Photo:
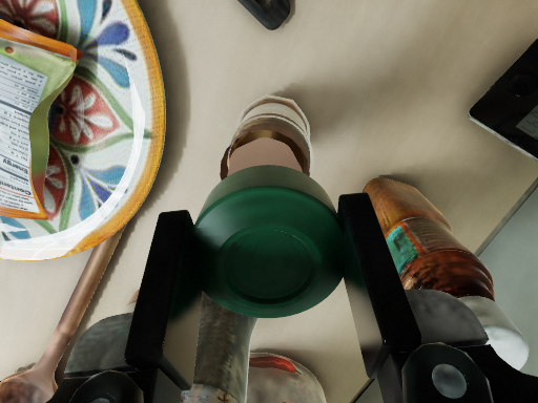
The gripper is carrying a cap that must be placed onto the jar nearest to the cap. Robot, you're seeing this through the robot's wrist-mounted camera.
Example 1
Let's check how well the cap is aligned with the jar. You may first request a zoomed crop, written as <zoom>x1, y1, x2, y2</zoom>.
<zoom>150, 60, 400, 310</zoom>
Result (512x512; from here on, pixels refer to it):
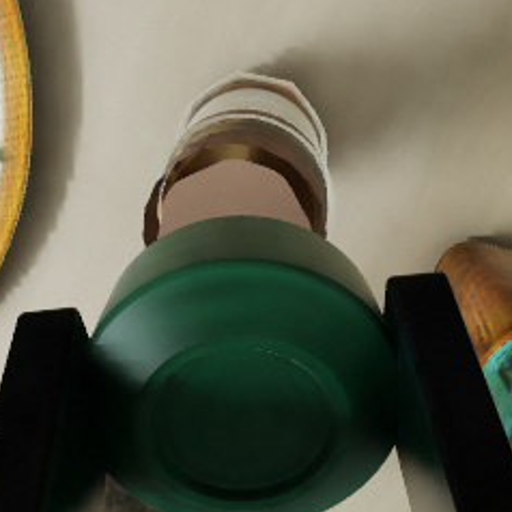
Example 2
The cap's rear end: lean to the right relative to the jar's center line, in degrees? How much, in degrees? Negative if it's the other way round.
+4
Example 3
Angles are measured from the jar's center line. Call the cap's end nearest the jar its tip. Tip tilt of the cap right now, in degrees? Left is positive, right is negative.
+4°
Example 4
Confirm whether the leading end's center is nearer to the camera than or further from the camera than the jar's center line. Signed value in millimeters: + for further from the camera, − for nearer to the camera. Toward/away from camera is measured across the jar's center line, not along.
+4.3
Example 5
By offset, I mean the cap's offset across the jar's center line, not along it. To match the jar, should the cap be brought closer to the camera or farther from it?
Closer
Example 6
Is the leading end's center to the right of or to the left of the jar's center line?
Right
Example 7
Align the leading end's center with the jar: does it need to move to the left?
Yes
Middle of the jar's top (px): (232, 236)
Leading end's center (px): (241, 344)
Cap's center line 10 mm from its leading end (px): (242, 384)
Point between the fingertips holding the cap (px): (236, 332)
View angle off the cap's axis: 32°
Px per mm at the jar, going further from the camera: 5.0
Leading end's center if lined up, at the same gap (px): (216, 313)
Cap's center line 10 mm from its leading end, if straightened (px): (237, 378)
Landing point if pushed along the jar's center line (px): (251, 261)
